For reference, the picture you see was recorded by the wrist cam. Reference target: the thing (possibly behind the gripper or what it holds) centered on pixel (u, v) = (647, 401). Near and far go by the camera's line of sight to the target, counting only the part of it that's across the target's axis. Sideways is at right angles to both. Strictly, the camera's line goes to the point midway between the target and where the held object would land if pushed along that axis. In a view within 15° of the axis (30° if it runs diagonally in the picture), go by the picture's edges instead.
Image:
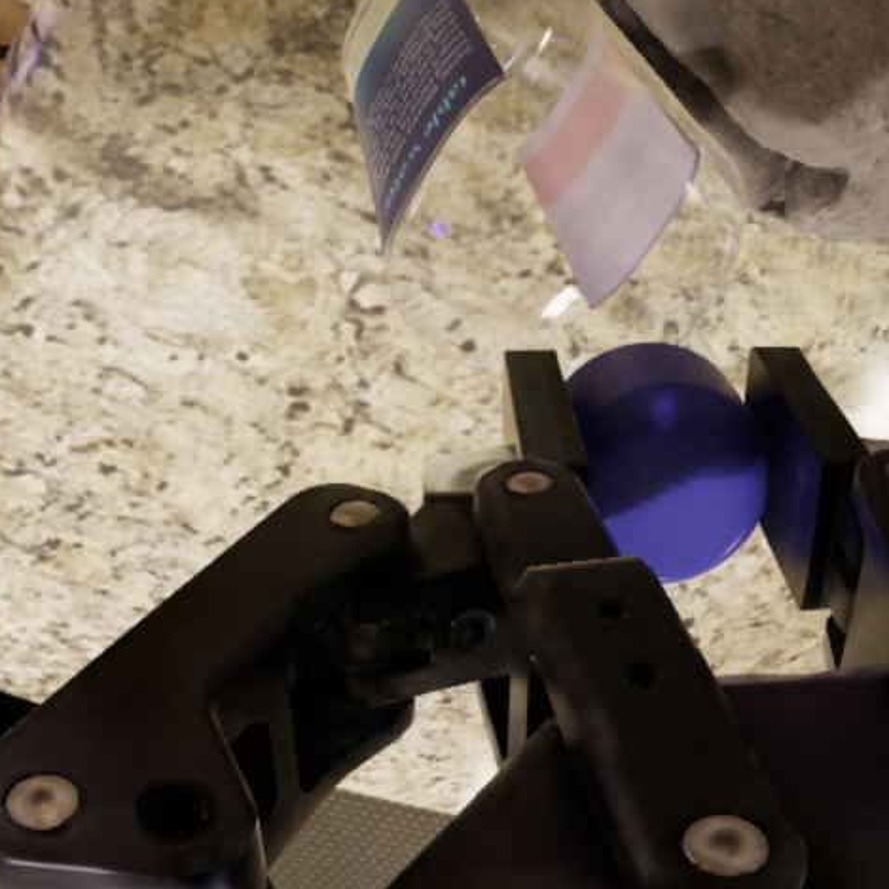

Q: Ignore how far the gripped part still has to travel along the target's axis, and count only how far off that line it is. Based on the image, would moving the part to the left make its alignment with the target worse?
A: Yes
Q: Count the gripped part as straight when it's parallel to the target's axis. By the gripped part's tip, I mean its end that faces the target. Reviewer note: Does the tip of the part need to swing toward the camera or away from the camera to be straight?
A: The tip needs to swing 18° toward the camera.
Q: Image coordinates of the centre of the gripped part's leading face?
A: (642,440)
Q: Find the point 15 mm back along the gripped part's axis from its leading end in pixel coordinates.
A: (662,482)
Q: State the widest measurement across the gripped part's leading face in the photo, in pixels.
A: 208
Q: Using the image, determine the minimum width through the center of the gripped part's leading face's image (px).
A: 186
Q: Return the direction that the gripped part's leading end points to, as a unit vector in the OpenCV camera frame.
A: [-0.04, -0.27, 0.96]
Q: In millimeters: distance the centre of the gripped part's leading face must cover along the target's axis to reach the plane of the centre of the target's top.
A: 7.6 mm
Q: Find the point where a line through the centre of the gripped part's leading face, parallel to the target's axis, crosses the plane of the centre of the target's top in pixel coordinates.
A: (629,408)
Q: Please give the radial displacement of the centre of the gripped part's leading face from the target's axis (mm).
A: 3.1
